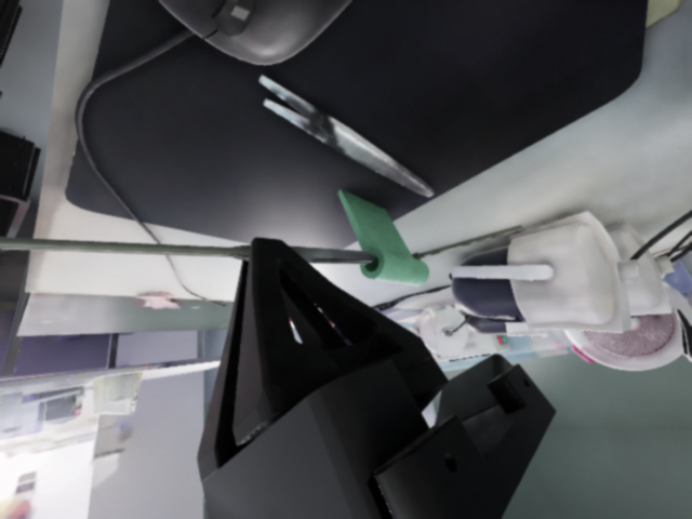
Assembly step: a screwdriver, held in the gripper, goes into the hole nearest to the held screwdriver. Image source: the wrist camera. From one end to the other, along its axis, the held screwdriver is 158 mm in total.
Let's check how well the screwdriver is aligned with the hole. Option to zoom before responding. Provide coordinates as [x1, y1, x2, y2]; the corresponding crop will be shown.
[280, 210, 390, 320]
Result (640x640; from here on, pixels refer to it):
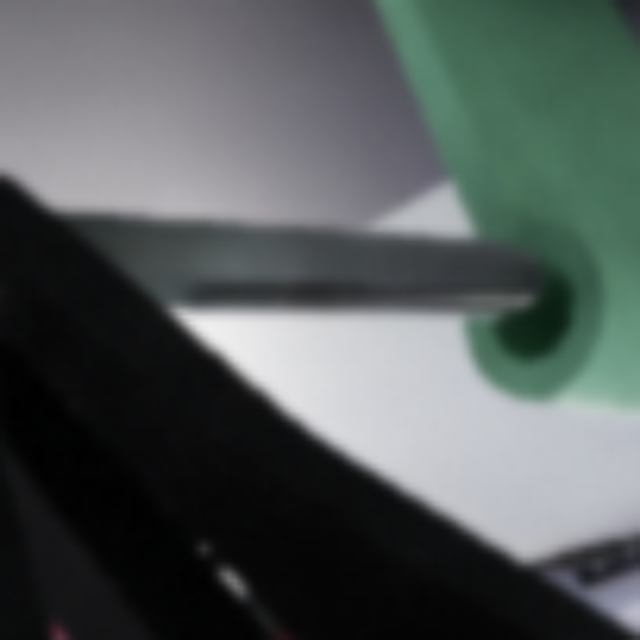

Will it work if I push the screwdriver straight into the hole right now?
No. Tilt the screwdriver's tail end 7 degrees toward the top of the picture, pivoting on its leading end. Shift the screwdriver 3.2 mm toward the bottom of the picture. Then guide it straight in.

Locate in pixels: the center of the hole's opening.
(532, 310)

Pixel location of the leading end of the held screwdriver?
(525, 279)

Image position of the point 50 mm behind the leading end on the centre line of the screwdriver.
(172, 265)

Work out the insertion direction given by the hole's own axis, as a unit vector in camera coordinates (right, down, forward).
[0.69, 0.14, 0.71]

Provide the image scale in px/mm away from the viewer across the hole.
7.0

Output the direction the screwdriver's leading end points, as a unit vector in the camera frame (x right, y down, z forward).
[0.69, 0.02, 0.73]

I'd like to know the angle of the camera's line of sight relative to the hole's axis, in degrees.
39 degrees

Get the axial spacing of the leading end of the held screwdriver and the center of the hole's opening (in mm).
1.9 mm

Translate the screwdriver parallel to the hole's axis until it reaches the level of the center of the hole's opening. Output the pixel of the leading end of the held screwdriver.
(536, 281)

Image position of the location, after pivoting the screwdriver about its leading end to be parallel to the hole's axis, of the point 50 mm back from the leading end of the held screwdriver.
(174, 196)
